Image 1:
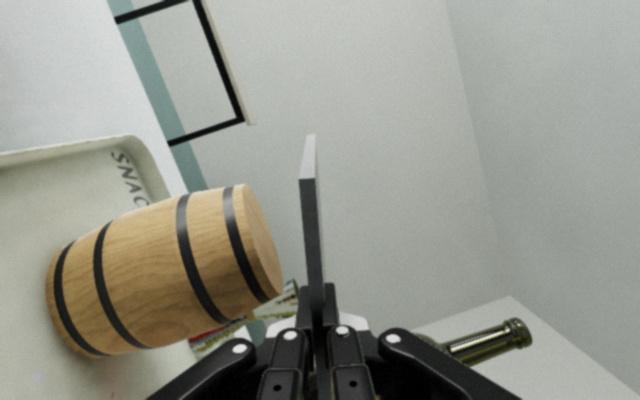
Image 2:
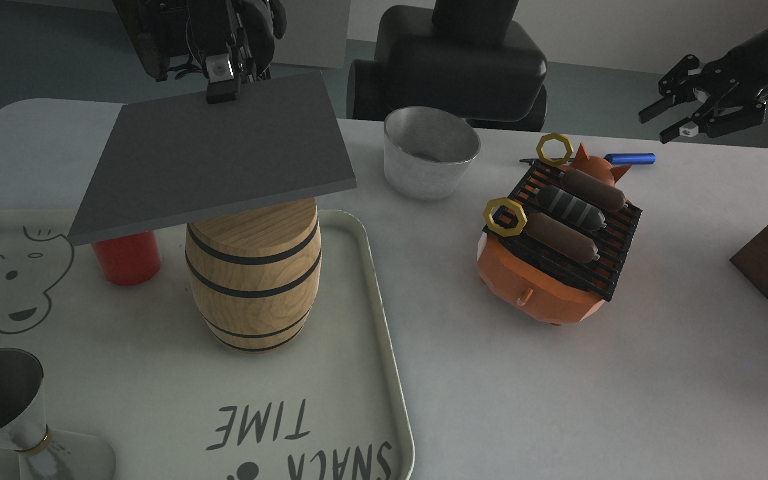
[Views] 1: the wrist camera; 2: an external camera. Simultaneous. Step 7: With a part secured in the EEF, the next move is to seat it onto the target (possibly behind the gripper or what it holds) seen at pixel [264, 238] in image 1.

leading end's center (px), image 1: [313, 259]
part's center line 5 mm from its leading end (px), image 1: [321, 259]
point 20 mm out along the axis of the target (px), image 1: [292, 228]
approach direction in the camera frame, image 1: [-0.95, 0.32, -0.02]
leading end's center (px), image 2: [224, 145]
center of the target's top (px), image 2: [254, 203]
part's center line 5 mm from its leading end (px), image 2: [221, 137]
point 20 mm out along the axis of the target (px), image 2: [253, 178]
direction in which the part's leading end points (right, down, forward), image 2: [0.08, 0.72, 0.69]
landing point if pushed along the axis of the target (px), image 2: [227, 180]
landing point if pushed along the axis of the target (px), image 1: [271, 274]

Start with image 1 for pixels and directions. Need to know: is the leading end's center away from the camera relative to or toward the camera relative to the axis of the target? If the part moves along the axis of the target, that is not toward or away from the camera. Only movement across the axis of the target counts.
toward

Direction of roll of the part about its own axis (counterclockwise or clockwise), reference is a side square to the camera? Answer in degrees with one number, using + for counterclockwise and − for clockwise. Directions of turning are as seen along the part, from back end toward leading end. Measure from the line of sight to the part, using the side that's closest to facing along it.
27

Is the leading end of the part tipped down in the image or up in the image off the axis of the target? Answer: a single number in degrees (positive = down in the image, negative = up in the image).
-15

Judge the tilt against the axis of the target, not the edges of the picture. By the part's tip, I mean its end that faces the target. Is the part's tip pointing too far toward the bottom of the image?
No
